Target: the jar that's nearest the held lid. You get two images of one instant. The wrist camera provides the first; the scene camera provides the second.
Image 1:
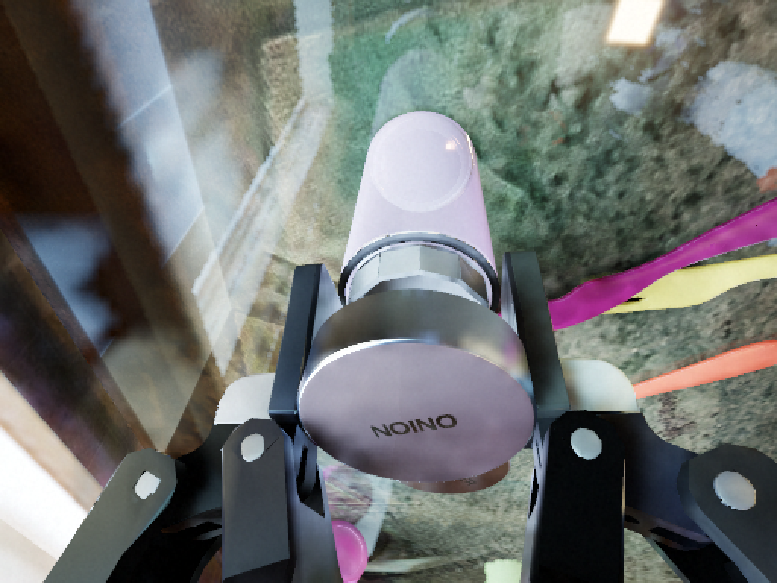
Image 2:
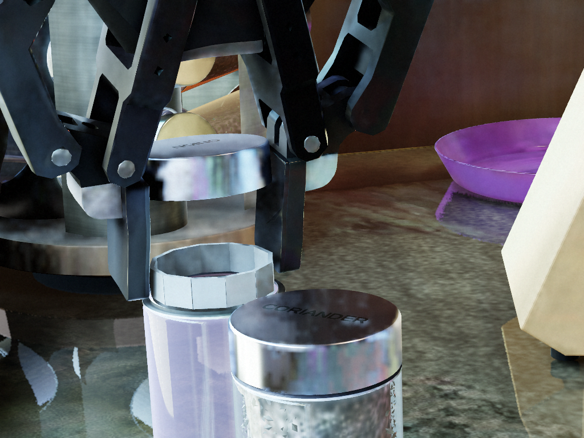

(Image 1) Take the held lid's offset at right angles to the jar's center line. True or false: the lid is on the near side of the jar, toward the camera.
True

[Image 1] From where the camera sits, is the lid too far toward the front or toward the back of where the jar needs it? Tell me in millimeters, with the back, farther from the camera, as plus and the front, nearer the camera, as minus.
-9.4 mm

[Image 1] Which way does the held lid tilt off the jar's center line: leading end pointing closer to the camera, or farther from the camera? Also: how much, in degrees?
3° farther

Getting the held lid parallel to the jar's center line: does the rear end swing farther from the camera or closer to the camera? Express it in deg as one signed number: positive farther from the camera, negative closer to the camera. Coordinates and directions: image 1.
3

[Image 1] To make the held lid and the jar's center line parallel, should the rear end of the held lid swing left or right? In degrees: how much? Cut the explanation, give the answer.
1° right

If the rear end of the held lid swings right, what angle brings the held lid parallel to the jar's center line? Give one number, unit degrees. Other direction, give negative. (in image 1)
1
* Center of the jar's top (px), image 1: (417, 327)
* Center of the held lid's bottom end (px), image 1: (416, 371)
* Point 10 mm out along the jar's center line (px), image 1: (416, 358)
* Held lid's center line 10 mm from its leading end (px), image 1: (414, 412)
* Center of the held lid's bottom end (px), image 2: (200, 185)
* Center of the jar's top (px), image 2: (211, 259)
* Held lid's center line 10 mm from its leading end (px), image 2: (197, 153)
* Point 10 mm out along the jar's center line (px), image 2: (209, 227)
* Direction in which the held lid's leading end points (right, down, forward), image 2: [0.07, 0.97, 0.21]
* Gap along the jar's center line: 20.7 mm
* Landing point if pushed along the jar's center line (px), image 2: (204, 251)
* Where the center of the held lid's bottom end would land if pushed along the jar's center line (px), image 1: (417, 300)

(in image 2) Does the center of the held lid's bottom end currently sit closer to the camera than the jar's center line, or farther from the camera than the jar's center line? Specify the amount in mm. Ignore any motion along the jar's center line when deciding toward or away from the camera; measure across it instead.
9.2 mm farther

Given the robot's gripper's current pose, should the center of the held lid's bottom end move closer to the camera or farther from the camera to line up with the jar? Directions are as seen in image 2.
Closer
